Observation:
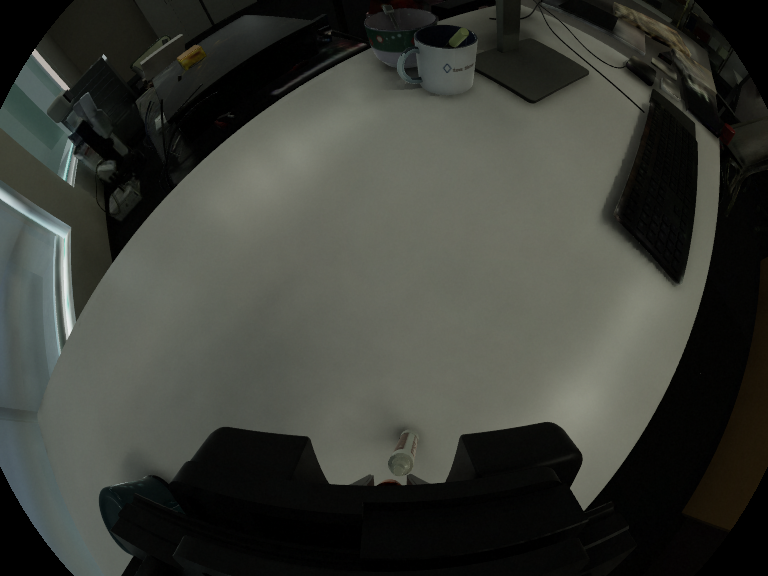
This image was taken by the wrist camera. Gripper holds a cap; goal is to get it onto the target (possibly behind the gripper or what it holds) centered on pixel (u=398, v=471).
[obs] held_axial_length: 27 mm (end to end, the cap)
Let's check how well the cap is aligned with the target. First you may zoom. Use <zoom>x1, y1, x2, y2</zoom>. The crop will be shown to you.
<zoom>350, 440, 450, 540</zoom>
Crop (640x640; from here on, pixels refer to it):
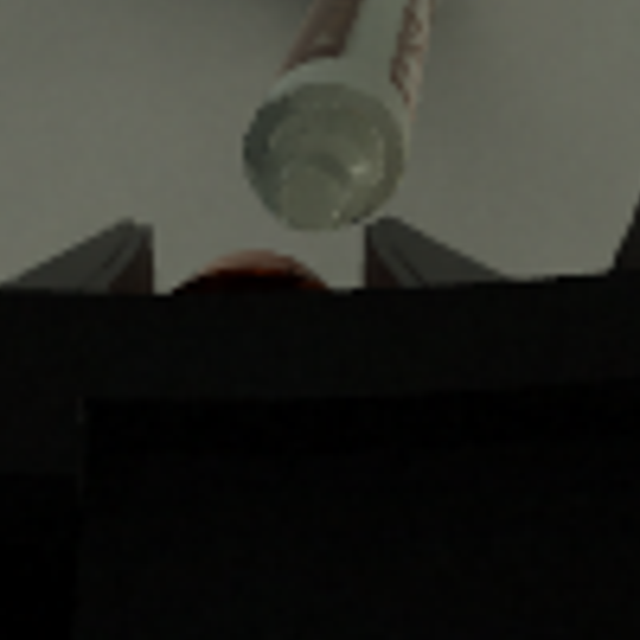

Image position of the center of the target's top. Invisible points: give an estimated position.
(309, 200)

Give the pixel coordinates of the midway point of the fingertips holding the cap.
(249, 260)

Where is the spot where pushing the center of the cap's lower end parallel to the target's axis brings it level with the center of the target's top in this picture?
(280, 245)

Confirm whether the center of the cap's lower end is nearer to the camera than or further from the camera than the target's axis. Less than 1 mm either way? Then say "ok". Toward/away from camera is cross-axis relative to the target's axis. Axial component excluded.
further

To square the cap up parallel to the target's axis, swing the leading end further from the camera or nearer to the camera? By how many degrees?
Hard to tell from this view: somewhere between 38° nearer and 5° nearer. A closer look or another angle would help.

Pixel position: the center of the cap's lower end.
(258, 328)

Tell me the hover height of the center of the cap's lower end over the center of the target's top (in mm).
22.9

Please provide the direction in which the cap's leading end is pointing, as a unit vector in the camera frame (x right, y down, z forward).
[0.08, 0.46, 0.88]

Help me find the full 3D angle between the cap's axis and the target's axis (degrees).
10
